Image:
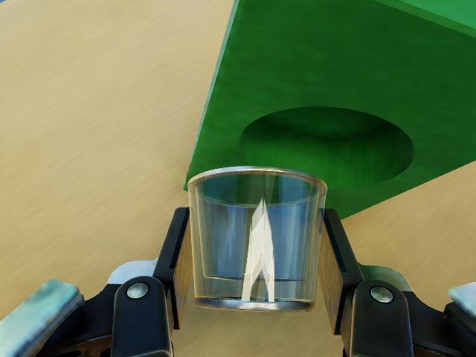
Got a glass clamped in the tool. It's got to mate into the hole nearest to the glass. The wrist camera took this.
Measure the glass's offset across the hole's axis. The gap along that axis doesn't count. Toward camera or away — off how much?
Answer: 15.1 mm away from the camera.
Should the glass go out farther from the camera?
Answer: No
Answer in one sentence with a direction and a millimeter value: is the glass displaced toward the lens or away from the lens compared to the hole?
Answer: It is displaced 15.1 mm away from the lens.
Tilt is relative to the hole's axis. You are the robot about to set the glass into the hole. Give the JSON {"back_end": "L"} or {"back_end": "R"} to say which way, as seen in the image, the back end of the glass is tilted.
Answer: {"back_end": "R"}
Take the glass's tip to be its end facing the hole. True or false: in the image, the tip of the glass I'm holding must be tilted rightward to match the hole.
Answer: True
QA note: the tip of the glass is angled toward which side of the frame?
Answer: Left
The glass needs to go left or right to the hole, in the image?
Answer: Right
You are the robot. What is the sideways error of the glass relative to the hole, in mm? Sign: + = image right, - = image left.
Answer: -20.1 mm
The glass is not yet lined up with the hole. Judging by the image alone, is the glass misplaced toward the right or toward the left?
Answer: Toward the left
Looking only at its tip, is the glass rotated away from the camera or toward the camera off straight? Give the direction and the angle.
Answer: Toward the camera, 6°
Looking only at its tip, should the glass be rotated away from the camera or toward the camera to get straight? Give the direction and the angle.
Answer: Away from the camera, 6°
